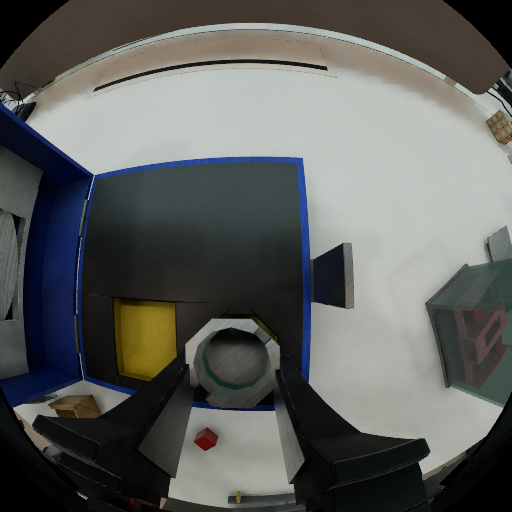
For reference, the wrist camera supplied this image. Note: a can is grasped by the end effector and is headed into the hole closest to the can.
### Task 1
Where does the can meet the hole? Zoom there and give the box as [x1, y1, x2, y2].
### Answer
[180, 260, 320, 400]
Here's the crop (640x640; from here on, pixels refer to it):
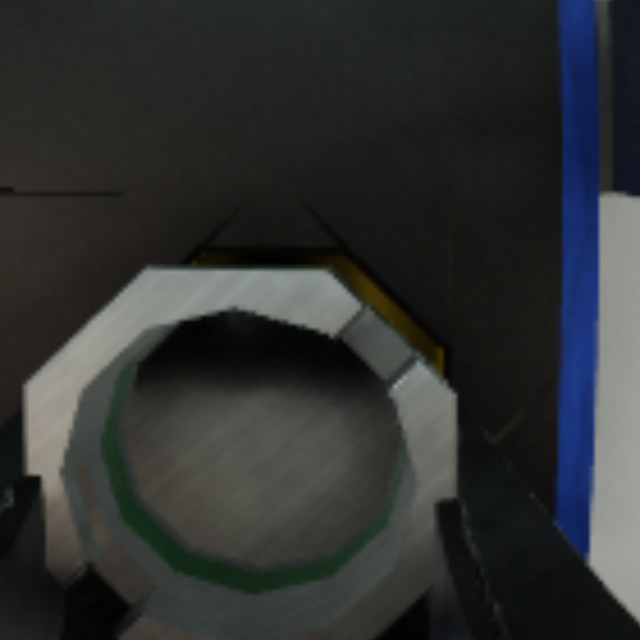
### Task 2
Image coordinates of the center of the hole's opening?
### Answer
[271, 419]
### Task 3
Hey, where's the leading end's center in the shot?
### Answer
[262, 430]
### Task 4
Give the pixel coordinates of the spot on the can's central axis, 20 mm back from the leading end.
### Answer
[246, 462]
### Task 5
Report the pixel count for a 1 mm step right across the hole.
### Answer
7.8
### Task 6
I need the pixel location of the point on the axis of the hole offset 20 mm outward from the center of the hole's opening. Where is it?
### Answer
[257, 468]
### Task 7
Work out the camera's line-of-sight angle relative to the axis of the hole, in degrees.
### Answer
17
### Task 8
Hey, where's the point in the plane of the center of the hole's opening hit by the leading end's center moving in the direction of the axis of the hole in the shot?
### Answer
[266, 417]
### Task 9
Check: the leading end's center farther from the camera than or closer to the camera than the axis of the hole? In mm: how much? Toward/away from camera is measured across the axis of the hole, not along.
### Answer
0.0 mm
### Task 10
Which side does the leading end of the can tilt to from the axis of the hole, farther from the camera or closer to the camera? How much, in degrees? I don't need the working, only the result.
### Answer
7° farther
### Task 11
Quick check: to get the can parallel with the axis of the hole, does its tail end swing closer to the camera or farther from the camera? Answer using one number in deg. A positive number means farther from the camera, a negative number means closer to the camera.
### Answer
7
